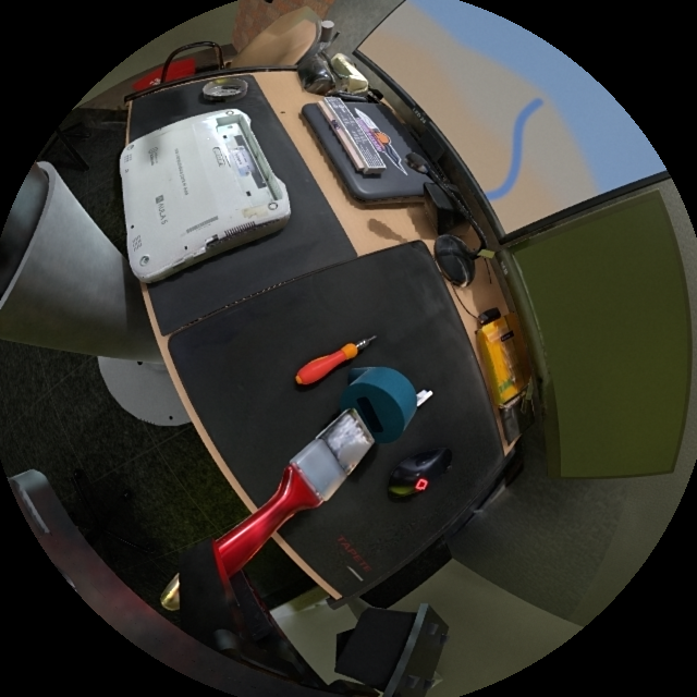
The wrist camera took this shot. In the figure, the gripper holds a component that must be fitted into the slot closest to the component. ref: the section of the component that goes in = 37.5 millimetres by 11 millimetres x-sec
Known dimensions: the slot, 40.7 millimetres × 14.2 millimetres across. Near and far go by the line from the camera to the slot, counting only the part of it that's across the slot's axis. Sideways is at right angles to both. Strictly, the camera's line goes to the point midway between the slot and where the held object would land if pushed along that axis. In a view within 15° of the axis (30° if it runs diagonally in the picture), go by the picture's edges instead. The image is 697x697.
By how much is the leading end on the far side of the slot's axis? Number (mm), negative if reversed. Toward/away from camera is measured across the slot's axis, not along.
-9.7
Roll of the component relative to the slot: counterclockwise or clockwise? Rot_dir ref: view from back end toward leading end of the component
counterclockwise
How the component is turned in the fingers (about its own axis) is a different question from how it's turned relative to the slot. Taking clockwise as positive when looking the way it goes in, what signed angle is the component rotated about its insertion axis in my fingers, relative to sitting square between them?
-6°
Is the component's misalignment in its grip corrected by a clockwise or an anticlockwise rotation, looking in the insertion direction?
Clockwise
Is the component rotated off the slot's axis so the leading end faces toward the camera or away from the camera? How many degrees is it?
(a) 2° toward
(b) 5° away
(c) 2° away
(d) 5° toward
c
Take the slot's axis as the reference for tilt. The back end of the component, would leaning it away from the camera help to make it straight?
Yes
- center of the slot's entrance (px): (370, 415)
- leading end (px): (361, 425)
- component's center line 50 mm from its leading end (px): (328, 461)
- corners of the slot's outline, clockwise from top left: (355, 398), (366, 396), (384, 431), (373, 433)
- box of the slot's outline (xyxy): [355, 396, 384, 433]
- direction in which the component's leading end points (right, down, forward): [0.52, -0.32, 0.79]
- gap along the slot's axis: 25.0 mm
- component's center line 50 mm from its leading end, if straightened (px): (327, 462)
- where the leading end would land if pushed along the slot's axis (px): (375, 410)
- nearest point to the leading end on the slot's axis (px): (356, 430)
